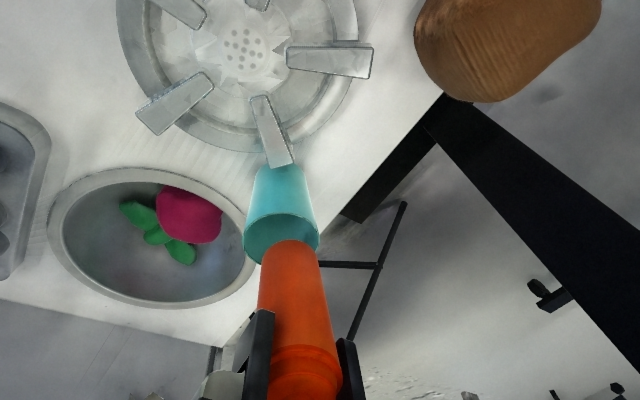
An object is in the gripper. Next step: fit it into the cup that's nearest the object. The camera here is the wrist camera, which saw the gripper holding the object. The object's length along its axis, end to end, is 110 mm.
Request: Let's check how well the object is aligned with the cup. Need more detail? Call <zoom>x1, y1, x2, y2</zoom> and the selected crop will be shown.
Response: <zoom>130, 80, 450, 400</zoom>
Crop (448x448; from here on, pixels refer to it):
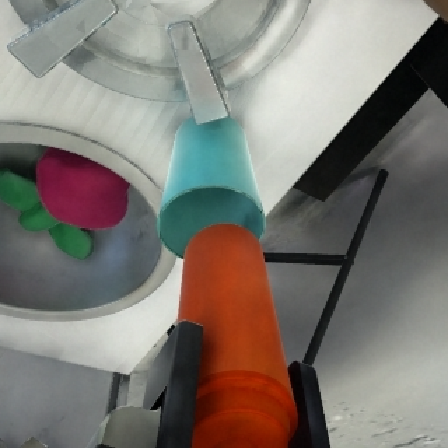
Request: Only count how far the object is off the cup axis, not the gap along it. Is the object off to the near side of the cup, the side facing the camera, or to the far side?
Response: far
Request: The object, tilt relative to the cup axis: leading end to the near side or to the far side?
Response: far side
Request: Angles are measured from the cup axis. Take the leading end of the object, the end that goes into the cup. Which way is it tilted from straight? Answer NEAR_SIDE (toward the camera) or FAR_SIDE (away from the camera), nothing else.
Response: FAR_SIDE
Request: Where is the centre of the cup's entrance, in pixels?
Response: (212, 227)
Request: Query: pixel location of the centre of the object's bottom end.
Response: (223, 256)
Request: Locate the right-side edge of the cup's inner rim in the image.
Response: (263, 225)
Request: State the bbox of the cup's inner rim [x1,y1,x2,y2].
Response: [159, 187, 262, 262]
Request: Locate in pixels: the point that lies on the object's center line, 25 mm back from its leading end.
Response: (225, 291)
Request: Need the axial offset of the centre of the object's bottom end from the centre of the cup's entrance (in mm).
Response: 9
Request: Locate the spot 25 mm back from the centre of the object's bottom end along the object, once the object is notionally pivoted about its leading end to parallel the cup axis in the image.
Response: (225, 305)
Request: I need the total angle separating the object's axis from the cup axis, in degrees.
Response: 16.3
